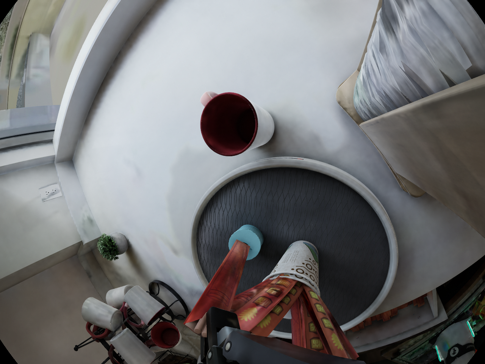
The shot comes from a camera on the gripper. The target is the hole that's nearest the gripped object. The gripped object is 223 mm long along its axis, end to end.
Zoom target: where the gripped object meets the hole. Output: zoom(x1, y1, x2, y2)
zoom(190, 200, 290, 300)
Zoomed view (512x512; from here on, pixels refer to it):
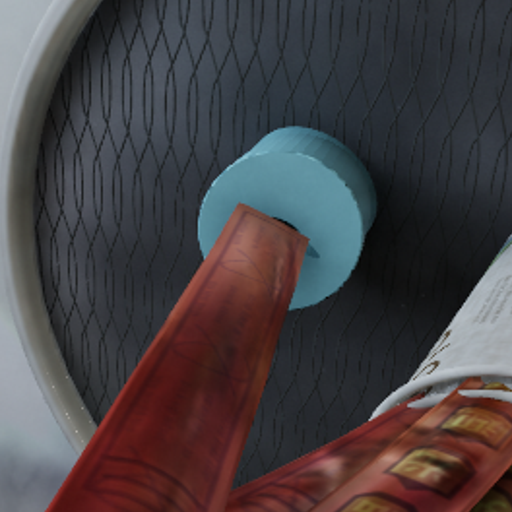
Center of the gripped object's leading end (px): (274, 219)
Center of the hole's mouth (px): (279, 232)
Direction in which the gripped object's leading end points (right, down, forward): [0.12, 0.03, 0.99]
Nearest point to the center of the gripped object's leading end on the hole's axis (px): (278, 233)
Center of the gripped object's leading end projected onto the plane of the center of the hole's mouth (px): (275, 218)

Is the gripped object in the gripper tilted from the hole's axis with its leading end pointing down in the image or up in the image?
Up

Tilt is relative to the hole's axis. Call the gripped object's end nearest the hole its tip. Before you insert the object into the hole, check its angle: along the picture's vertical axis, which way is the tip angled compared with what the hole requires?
Up

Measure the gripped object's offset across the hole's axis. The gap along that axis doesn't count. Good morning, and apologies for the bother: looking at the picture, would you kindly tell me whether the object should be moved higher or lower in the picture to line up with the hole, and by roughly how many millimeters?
Lower, by 4 mm

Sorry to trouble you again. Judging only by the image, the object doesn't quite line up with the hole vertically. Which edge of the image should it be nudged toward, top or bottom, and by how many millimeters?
Bottom, 4 mm

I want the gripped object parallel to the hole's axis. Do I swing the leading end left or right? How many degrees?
1° right
